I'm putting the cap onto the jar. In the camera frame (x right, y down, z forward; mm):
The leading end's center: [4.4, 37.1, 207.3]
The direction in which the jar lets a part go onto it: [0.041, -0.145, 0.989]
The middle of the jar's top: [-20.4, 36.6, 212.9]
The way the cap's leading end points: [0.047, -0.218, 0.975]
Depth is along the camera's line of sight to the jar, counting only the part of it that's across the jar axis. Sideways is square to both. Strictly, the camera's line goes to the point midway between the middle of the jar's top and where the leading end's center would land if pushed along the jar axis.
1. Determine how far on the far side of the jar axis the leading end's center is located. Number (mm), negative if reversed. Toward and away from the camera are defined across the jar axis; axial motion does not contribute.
-6.3

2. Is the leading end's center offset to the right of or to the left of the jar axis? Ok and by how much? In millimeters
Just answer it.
24.3 mm right

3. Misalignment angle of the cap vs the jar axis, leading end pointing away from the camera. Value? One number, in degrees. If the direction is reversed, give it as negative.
-4
